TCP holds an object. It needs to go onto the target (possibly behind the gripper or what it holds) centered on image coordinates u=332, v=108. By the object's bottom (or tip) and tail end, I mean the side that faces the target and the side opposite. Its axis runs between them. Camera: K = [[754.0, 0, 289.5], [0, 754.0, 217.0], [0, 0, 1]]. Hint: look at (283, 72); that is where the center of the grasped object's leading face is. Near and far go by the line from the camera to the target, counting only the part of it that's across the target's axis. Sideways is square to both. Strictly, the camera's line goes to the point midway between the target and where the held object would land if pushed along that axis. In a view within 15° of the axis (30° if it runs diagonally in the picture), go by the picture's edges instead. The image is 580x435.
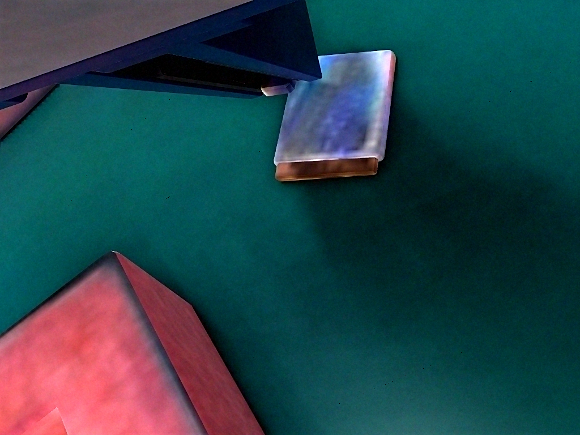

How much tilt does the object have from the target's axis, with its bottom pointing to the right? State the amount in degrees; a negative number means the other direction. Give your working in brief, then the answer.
Bottom at (283, 72)
10 mm back along its center line: (265, 47)
If it were straight, that would be at (266, 48)
The difference has a component of 1.0 px to the left
At about 4.14 px/mm, that's 1.0 / 4.14 = 0.2 mm
Its tail end leans asin(0.2 / 10) = 1° that way, so its bottom points to the right
Final answer: +1
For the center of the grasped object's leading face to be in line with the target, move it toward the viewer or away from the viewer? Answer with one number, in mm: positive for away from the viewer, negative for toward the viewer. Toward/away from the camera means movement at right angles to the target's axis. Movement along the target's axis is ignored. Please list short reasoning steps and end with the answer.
Bottom at (283, 72), target at (332, 108)
Gap along the axis ≈ 13.2 mm
Pushed straight on, it lands at (303, 102)
Its miss has a component of 20.7 px away from the viewer
Scale that way ≈ 2.82 px/mm
Offset = 20.7 / 2.82 = 7.3 mm
Final answer: -7.3
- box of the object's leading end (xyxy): [263, 49, 303, 96]
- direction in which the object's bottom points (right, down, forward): [0.43, 0.47, 0.77]
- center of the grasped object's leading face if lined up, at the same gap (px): (313, 78)
